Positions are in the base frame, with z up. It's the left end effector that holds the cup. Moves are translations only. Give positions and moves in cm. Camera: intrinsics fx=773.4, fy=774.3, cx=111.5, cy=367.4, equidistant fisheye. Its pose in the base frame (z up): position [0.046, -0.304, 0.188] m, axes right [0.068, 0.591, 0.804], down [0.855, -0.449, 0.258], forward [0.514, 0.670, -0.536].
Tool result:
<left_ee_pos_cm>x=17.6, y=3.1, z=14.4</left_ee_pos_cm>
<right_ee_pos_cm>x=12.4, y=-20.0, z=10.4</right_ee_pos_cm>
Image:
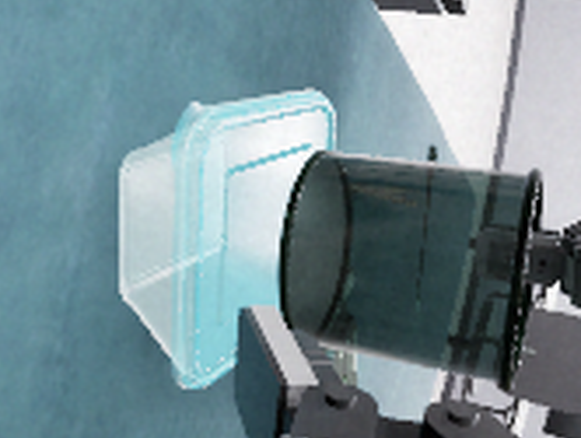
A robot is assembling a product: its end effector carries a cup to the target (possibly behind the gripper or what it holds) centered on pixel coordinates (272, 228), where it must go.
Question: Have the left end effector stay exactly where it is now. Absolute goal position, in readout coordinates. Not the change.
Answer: x=17.6, y=3.1, z=14.4
